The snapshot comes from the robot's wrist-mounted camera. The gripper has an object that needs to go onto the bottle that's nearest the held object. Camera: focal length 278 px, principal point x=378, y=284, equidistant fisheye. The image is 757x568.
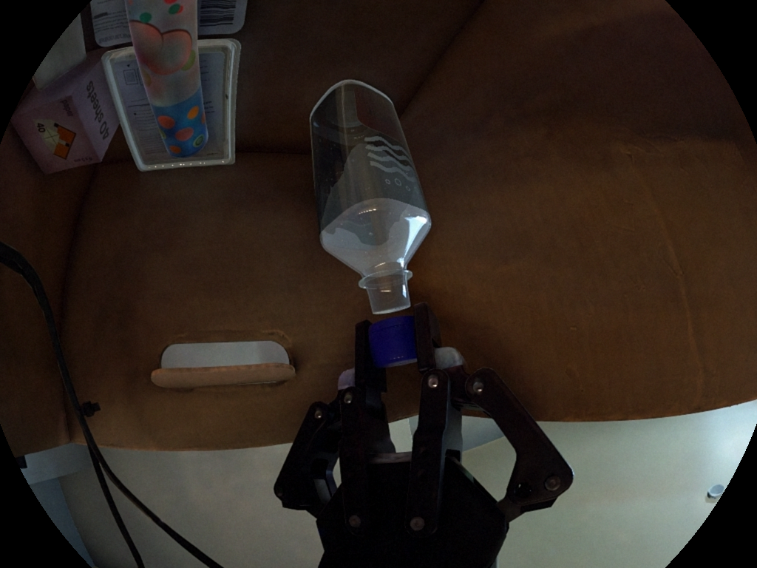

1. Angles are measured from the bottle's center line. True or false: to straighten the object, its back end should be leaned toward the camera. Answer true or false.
false

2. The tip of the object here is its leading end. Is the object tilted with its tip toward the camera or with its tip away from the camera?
It's tilted 7° with its tip away from the camera.

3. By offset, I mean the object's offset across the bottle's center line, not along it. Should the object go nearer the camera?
No

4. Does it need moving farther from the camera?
Yes.

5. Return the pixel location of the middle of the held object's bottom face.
x=394, y=323

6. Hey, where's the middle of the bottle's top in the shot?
x=391, y=309

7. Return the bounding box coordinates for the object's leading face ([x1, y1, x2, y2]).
[368, 314, 420, 330]

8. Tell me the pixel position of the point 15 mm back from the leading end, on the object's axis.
x=399, y=350

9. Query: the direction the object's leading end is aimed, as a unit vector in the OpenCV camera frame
[-0.17, -0.91, 0.37]

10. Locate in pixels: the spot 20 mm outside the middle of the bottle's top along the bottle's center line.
x=398, y=342

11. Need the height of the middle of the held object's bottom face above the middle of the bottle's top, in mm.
9.9 mm

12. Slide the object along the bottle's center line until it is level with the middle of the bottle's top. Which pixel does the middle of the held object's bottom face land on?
x=390, y=305

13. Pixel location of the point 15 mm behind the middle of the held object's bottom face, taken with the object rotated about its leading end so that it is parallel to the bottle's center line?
x=399, y=350
